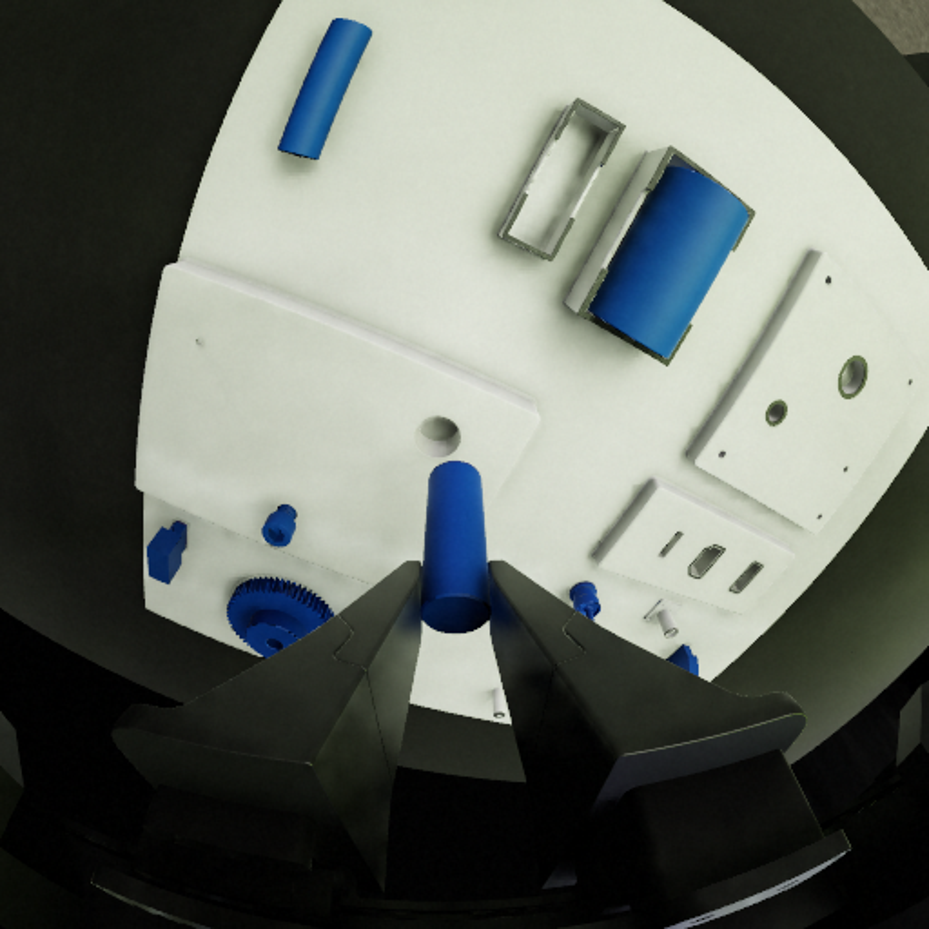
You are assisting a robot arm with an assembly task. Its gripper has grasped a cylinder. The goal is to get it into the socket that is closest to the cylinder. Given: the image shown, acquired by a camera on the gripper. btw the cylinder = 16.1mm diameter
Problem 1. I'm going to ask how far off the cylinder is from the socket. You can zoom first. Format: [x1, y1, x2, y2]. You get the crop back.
[280, 320, 640, 680]
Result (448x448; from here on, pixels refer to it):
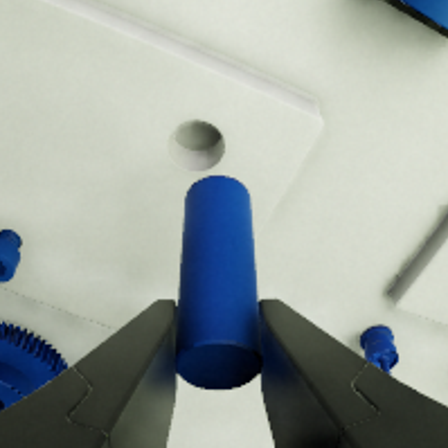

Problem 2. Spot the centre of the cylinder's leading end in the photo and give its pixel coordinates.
[217, 200]

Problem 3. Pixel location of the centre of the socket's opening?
[195, 146]

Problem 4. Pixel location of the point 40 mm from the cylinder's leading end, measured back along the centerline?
[218, 329]

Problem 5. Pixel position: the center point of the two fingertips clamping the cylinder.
[218, 313]

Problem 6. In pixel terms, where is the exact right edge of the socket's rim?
[224, 147]

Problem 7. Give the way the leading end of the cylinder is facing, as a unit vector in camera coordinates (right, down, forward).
[-0.02, -0.59, 0.81]

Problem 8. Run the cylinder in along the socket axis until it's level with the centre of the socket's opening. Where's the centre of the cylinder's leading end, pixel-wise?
[217, 142]

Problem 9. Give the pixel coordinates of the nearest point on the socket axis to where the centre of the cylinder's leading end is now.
[191, 205]

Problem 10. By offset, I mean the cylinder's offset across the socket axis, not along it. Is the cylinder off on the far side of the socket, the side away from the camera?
No

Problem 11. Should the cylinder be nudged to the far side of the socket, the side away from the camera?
Yes

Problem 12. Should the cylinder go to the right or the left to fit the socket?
It should go to the left.

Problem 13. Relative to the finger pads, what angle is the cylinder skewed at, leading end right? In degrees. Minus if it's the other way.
1

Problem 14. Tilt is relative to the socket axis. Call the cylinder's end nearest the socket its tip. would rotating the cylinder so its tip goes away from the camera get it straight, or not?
yes

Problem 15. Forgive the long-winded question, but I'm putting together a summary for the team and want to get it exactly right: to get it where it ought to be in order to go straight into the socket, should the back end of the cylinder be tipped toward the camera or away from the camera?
Toward
